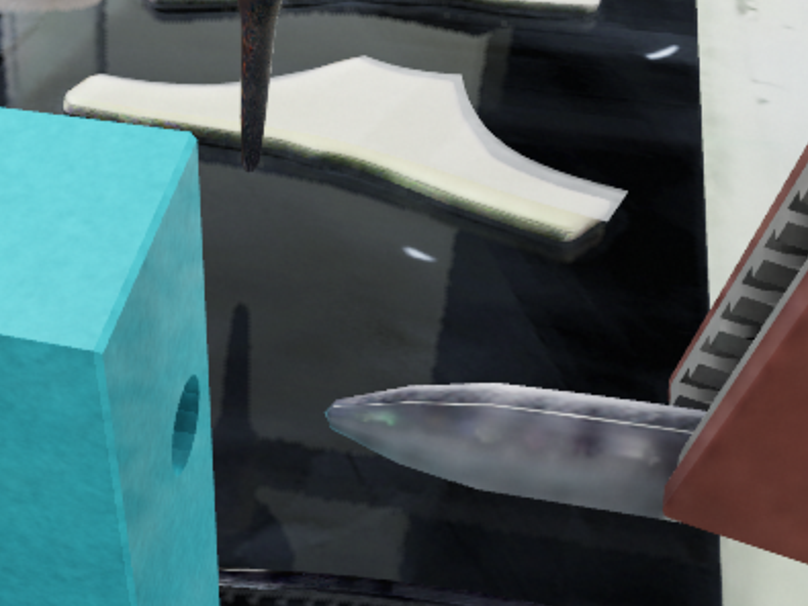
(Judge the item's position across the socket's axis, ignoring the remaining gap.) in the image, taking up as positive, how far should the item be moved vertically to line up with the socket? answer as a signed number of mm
-3.9 mm

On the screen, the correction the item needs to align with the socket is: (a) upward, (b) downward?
(b) downward

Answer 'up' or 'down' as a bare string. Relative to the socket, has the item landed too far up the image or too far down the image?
up
